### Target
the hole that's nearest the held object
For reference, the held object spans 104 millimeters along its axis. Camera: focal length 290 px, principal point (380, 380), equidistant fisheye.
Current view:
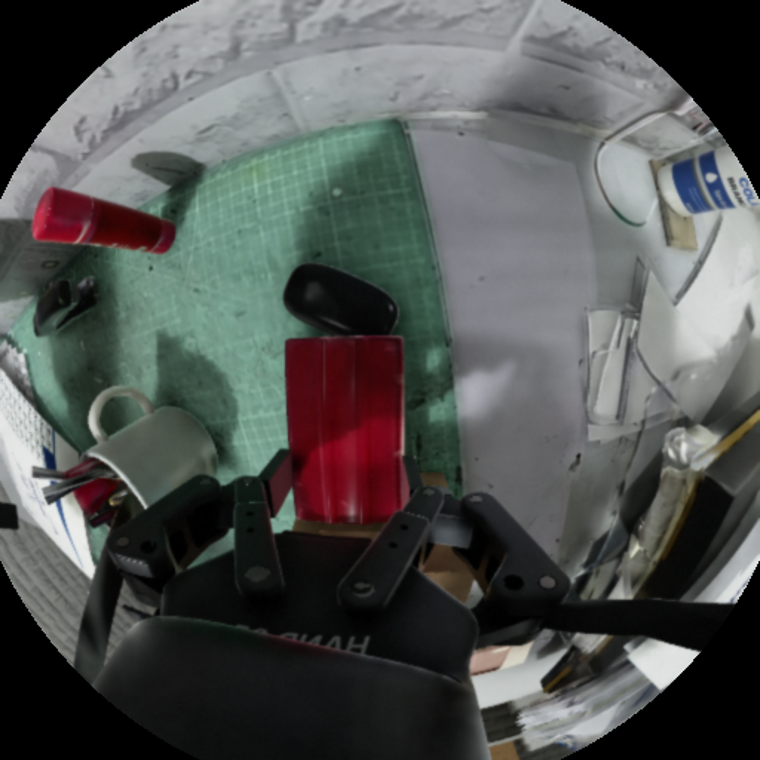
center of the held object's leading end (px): (348, 523)
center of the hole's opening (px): (373, 536)
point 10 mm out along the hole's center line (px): (373, 524)
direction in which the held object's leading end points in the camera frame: [0.01, 1.00, 0.05]
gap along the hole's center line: 8.1 mm
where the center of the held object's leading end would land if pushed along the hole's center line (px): (349, 532)

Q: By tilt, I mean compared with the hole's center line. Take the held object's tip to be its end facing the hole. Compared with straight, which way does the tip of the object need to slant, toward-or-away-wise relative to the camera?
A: Away from the camera
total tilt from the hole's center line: 12°
